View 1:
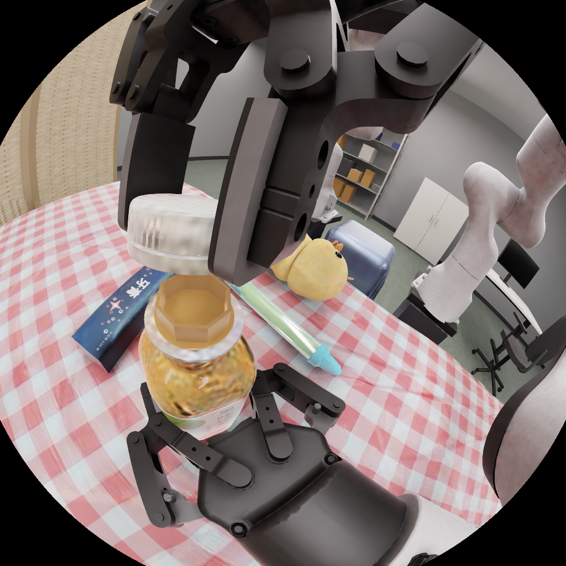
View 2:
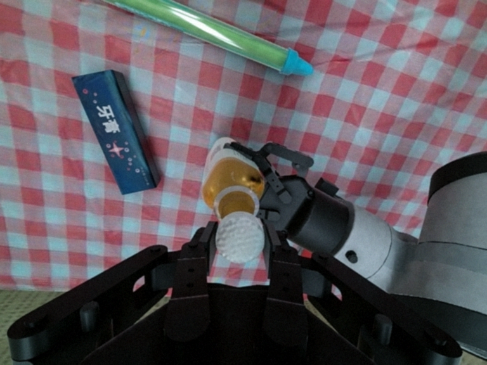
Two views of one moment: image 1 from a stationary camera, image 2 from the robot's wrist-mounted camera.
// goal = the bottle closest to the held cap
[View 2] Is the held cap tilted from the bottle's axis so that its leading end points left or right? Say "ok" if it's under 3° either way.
right

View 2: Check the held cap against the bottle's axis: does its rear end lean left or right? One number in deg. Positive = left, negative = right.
5.0

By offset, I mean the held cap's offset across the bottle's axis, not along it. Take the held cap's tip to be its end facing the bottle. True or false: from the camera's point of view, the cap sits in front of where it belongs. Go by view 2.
False

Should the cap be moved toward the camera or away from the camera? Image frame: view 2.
toward the camera

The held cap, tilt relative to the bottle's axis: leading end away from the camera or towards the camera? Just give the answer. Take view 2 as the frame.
away

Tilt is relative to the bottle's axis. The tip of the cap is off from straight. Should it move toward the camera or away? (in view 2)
toward
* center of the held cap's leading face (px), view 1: (187, 247)
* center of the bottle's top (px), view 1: (193, 296)
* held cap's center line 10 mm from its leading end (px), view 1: (192, 214)
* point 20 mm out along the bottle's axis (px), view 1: (195, 251)
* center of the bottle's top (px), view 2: (237, 213)
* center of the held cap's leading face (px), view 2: (240, 233)
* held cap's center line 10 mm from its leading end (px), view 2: (240, 239)
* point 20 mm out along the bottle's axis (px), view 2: (240, 227)
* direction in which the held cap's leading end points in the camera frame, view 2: [0.00, -0.17, 0.99]
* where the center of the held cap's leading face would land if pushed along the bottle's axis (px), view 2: (237, 217)
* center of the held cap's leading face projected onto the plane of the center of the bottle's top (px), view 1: (187, 301)

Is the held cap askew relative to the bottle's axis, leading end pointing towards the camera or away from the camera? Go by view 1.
towards

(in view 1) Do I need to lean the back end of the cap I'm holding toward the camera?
Yes.

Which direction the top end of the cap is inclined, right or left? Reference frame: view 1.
It is inclined to the right.

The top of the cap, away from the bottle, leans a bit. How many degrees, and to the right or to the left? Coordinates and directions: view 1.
3.7° to the right

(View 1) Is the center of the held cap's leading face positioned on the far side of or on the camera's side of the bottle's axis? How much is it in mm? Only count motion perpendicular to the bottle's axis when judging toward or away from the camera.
camera's side, 2.5 mm

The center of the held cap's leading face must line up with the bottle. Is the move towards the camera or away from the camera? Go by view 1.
away
